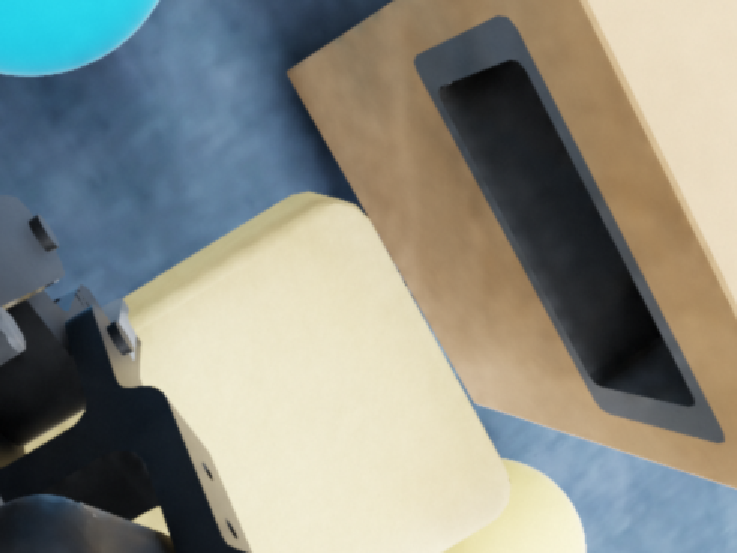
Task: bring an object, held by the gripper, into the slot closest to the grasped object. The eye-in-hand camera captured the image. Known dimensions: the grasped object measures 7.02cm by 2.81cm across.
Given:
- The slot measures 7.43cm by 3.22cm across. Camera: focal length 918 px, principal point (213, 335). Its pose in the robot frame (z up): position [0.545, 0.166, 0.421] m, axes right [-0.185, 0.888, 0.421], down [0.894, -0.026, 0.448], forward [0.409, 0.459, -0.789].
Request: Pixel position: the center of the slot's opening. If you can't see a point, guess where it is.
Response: (561, 241)

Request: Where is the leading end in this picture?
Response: (420, 336)

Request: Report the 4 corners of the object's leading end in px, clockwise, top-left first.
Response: (325, 191), (361, 199), (521, 490), (466, 444)

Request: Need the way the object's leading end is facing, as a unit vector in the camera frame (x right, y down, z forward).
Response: [0.85, -0.52, -0.02]

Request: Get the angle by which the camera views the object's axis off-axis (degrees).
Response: 80

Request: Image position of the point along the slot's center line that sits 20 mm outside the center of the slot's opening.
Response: (481, 296)

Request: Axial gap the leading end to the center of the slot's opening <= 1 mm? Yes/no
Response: No

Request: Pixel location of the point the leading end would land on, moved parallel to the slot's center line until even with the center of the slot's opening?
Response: (555, 243)

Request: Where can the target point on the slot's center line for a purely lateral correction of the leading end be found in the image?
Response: (424, 335)

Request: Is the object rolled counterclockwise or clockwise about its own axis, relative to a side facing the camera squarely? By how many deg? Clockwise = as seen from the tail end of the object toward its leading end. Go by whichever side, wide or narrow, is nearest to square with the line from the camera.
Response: 20° clockwise

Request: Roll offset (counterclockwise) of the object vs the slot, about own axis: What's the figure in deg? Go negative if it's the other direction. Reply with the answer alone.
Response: -2

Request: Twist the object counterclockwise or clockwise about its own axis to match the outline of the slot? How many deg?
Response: 2° counterclockwise

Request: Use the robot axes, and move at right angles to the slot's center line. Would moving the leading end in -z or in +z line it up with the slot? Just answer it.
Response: +z

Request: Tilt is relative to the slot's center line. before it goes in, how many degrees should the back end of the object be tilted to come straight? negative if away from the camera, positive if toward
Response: +8°

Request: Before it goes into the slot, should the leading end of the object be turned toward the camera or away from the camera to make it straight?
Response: away

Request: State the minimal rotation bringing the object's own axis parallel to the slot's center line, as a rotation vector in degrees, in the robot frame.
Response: [-6, -5, -3]

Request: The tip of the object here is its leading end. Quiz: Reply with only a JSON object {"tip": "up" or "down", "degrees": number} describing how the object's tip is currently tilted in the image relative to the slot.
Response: {"tip": "down", "degrees": 3}

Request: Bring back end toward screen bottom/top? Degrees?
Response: Toward screen bottom, 3°

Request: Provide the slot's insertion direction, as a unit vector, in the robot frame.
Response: [-0.59, 0.81, 0.00]

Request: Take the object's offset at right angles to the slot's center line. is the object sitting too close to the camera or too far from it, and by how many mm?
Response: too far from the camera, 2 mm

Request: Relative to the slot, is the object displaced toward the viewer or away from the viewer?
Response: Away from the viewer

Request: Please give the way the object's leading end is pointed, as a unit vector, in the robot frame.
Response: [-0.63, 0.76, 0.14]
